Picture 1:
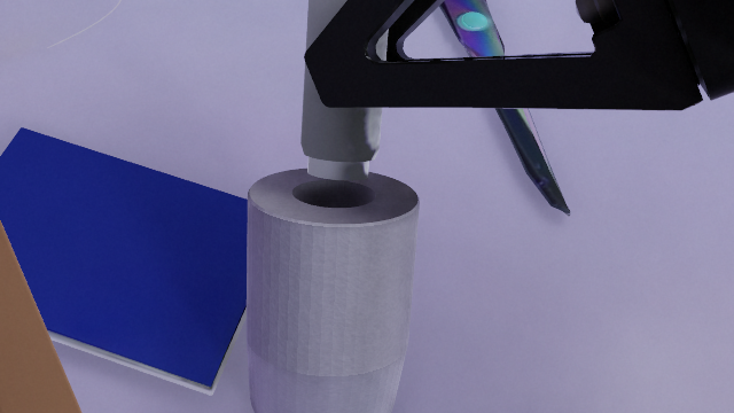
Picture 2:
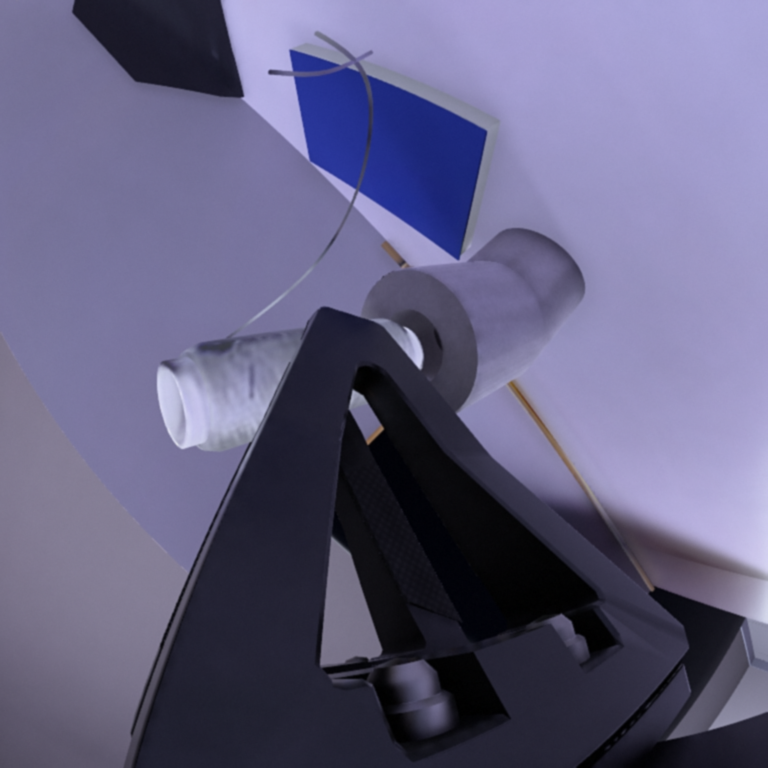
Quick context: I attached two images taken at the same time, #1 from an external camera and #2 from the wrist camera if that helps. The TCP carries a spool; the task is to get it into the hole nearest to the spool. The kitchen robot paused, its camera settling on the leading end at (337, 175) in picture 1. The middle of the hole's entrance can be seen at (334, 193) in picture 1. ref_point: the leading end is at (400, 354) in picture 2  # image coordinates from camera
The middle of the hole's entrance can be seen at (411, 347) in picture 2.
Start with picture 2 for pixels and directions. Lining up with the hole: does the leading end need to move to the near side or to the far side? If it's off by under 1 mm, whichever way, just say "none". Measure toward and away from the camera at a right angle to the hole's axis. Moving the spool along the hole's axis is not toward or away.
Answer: none
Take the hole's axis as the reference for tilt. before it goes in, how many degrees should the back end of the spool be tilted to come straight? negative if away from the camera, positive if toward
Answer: -5.9°
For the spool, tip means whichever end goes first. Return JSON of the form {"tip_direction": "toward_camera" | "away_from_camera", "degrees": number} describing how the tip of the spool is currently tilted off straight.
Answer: {"tip_direction": "away_from_camera", "degrees": 5.9}
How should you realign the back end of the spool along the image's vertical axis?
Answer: Tilt it down
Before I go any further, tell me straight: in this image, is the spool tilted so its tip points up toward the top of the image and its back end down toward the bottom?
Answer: No
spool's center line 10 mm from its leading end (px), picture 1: (340, 133)
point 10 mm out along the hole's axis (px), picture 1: (336, 153)
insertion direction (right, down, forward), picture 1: [-0.06, 0.94, 0.34]
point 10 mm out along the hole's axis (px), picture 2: (384, 356)
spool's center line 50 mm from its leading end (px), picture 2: (213, 396)
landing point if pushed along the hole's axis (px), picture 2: (412, 350)
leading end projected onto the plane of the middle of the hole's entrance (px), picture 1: (336, 194)
